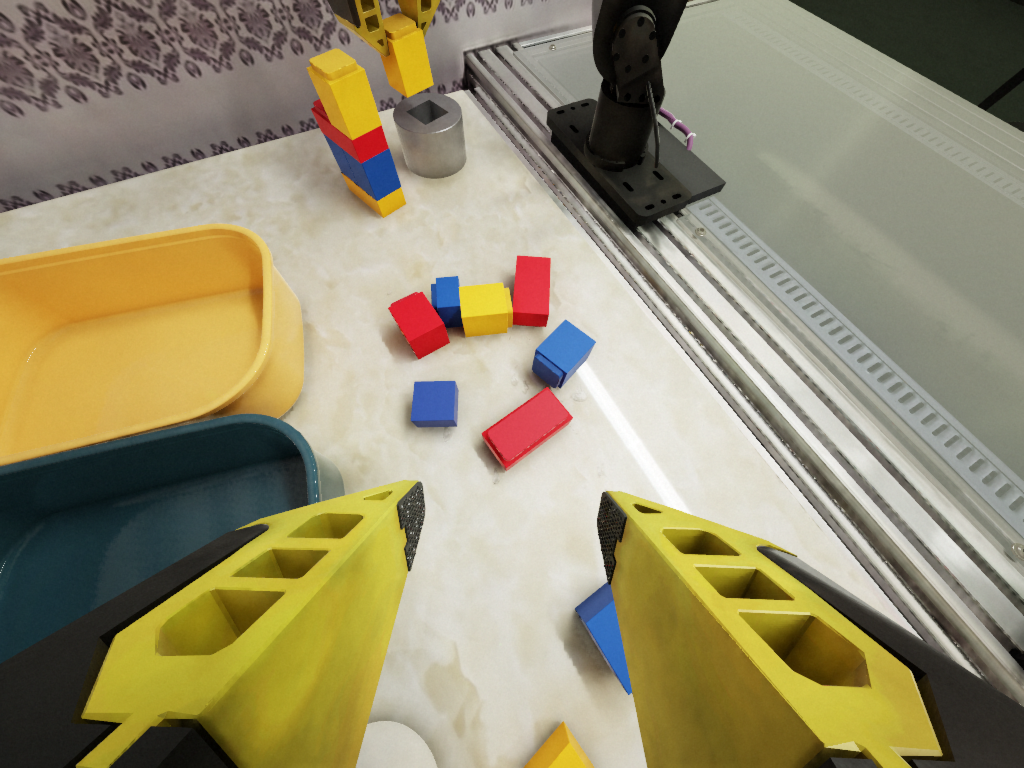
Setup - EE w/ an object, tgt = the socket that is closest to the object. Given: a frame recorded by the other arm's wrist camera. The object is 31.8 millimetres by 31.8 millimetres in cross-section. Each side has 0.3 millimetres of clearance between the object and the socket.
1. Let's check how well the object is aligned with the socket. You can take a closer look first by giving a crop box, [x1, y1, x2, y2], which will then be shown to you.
[320, 0, 500, 180]
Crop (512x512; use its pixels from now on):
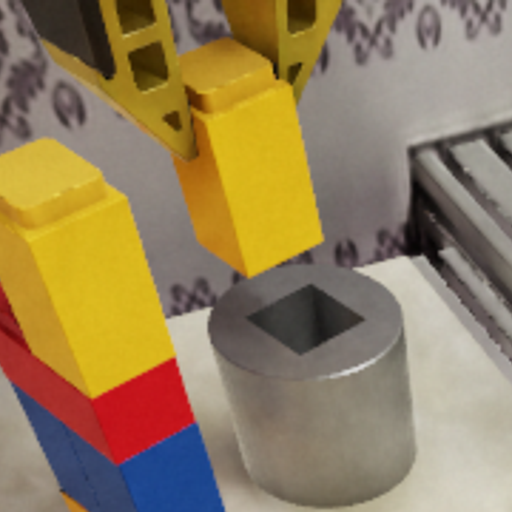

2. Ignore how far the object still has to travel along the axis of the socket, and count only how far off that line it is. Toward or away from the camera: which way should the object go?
Away from the camera

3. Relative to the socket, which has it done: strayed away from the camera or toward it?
toward

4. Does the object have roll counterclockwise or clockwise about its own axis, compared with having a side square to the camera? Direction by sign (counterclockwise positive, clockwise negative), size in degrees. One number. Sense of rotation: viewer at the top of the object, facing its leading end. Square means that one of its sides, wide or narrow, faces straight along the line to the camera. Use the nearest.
26

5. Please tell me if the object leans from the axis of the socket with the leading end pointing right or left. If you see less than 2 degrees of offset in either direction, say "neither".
right
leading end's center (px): (260, 242)
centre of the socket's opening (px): (305, 318)
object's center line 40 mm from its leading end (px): (218, 78)
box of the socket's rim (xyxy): [244, 283, 366, 355]
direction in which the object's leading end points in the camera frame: [0.04, 0.39, 0.92]
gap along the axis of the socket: 25.4 mm
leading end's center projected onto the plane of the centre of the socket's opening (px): (279, 327)
